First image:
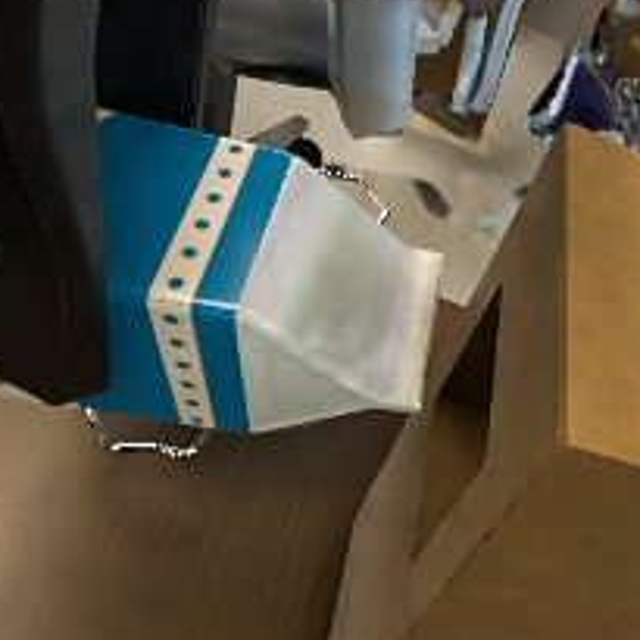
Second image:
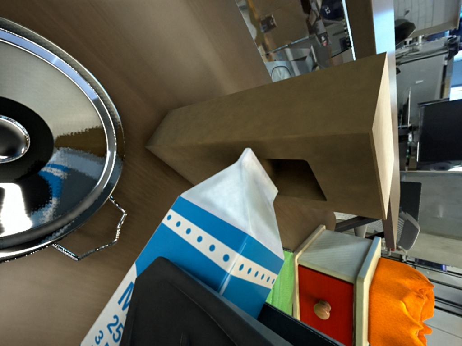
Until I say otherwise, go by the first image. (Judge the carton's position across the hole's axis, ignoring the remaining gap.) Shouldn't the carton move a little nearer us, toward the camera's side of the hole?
Yes

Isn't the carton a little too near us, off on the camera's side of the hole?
No

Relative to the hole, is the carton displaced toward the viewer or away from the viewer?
Away from the viewer

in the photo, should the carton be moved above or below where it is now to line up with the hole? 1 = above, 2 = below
2

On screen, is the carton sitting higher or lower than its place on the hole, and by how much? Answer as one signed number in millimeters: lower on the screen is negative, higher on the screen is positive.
+15.8 mm

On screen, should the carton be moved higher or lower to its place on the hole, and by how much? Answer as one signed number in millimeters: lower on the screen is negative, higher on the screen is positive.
-15.8 mm

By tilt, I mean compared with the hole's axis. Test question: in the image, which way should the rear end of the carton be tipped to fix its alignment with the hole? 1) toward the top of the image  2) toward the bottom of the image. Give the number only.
1

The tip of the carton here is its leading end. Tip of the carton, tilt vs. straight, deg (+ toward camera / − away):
6°
